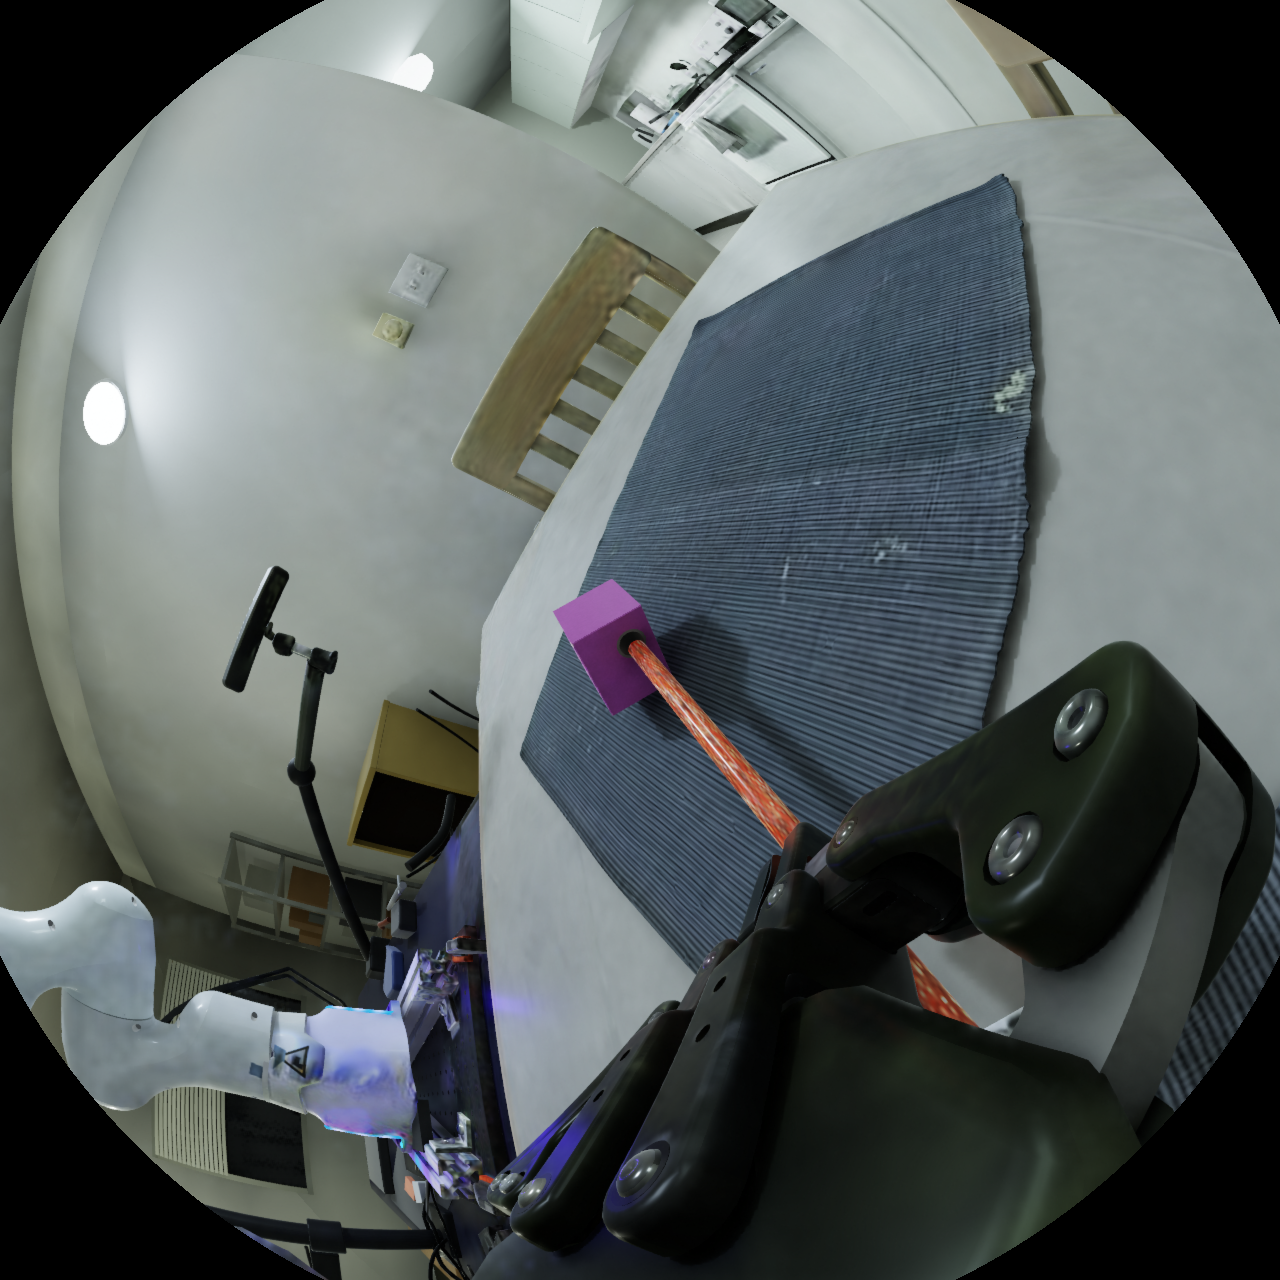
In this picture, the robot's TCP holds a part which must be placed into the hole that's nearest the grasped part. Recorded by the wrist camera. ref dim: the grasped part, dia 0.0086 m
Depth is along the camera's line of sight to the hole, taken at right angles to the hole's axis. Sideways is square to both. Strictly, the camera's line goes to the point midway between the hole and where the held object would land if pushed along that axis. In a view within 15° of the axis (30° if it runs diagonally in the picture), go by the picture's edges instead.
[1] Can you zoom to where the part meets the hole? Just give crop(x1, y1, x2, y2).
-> crop(590, 590, 690, 690)
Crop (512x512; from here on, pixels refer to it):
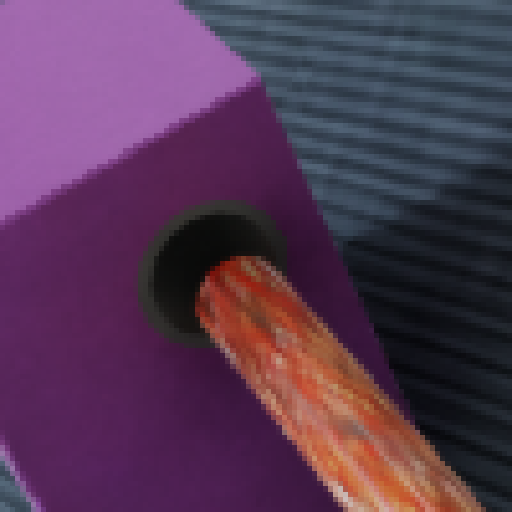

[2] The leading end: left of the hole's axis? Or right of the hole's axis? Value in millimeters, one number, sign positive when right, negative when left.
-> 0

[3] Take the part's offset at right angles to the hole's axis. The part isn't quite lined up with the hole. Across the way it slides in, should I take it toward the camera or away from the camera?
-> toward
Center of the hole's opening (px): [213, 274]
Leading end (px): [238, 297]
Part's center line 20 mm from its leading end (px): [315, 390]
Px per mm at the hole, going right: 10.7
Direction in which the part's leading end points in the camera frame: [-0.34, -0.39, 0.86]
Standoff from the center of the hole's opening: 2 mm
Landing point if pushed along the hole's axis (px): [231, 288]
